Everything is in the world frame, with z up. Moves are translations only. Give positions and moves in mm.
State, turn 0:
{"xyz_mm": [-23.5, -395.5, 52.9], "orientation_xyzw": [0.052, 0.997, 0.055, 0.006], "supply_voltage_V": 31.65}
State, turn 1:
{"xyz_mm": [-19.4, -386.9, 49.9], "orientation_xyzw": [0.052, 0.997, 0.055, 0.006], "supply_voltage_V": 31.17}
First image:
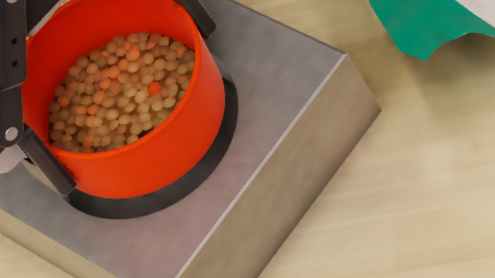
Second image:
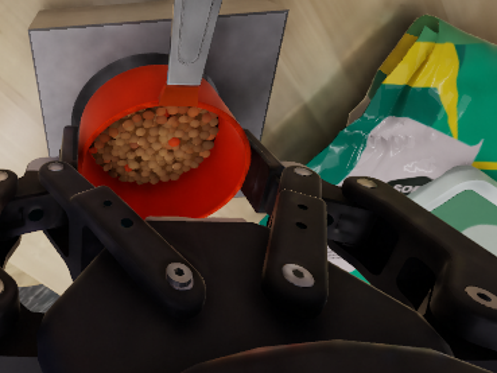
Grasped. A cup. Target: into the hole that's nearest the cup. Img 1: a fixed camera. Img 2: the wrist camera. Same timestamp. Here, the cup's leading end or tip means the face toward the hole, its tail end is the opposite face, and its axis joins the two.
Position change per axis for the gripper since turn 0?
[4.1, 8.6, -3.0]
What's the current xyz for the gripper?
[-19.4, -386.9, 49.9]
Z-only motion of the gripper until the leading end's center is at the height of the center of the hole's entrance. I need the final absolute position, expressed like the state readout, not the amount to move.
[-19.4, -386.9, 43.7]
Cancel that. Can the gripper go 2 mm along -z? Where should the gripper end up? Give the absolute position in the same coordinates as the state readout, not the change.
[-19.4, -386.9, 47.9]
